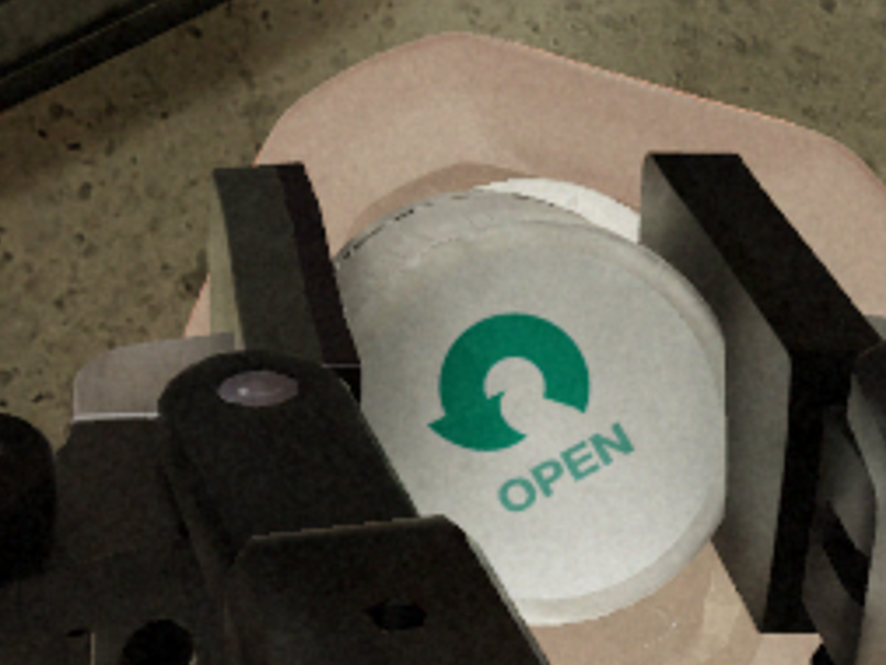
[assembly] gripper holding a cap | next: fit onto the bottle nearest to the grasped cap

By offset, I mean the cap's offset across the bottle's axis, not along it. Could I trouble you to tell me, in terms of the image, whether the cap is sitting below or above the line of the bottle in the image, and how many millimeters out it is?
Below, 5 mm
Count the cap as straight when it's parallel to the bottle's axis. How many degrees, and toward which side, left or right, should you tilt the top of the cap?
11 degrees, left
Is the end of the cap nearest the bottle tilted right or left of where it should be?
left
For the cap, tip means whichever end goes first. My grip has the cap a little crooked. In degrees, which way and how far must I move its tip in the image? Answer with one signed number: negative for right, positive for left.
-11°
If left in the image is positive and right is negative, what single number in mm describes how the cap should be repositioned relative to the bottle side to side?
-4 mm
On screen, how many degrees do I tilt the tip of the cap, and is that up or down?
16°, down
